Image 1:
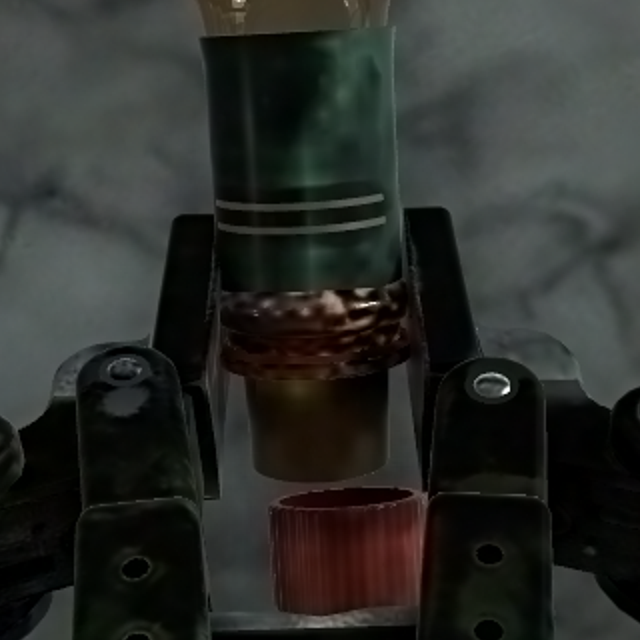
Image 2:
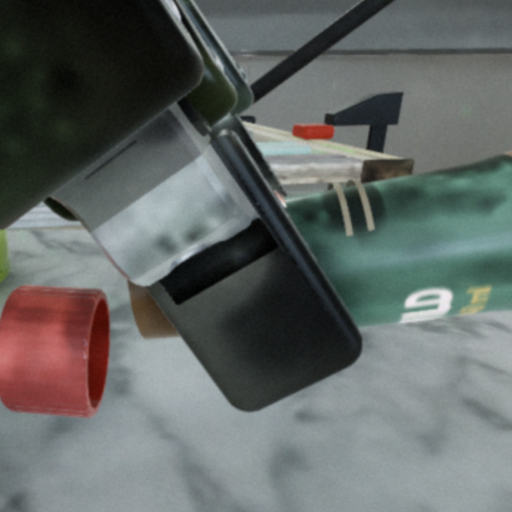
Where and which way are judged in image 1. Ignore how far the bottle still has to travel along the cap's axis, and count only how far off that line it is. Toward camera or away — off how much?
12 mm toward the camera.
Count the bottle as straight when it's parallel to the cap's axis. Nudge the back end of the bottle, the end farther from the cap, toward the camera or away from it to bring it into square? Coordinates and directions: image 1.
Away from it
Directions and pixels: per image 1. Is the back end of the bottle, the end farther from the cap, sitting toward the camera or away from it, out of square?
Toward the camera
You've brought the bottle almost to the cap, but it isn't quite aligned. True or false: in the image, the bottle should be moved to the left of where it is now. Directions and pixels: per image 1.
False
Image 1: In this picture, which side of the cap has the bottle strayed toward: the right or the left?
It has strayed toward the left.
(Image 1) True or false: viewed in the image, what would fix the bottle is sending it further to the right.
True
